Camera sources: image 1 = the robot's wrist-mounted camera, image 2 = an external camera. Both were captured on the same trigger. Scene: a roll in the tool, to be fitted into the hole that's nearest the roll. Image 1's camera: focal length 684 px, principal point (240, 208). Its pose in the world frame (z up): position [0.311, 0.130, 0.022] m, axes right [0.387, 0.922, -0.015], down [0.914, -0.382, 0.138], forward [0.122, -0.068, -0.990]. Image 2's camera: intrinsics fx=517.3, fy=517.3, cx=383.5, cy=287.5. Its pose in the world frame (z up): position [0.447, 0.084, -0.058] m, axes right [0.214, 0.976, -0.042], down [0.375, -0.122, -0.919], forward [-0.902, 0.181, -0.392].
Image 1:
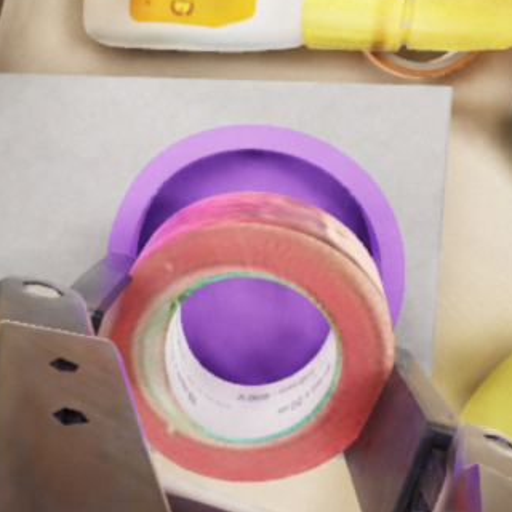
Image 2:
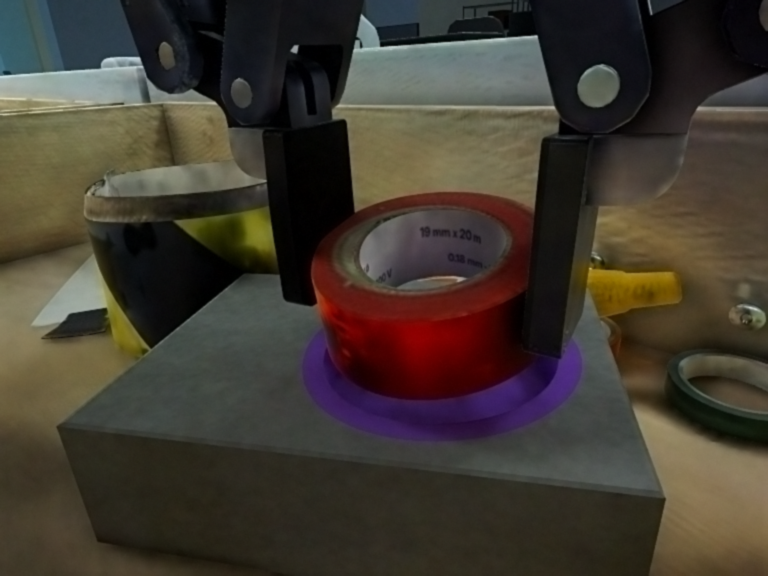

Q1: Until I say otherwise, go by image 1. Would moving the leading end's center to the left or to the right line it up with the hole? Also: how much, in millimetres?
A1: 0 mm

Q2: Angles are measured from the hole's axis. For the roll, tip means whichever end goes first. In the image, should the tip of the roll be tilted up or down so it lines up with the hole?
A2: down

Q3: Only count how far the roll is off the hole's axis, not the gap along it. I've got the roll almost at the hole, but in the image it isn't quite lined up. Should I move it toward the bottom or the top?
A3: top

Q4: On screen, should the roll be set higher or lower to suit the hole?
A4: higher
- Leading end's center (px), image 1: (253, 316)
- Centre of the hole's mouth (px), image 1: (250, 282)
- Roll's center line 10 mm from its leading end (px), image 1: (249, 342)
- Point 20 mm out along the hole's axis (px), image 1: (250, 309)
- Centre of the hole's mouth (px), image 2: (435, 348)
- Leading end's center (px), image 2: (436, 315)
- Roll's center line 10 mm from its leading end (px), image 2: (432, 277)
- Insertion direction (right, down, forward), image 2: [0.04, 0.92, 0.39]
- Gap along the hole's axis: 11 mm
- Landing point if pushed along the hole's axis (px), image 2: (436, 357)
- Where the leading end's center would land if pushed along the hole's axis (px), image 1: (253, 301)

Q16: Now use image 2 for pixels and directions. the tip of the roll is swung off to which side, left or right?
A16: right

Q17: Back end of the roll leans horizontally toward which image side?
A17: Left

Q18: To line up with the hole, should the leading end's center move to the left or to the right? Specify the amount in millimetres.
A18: 0 mm
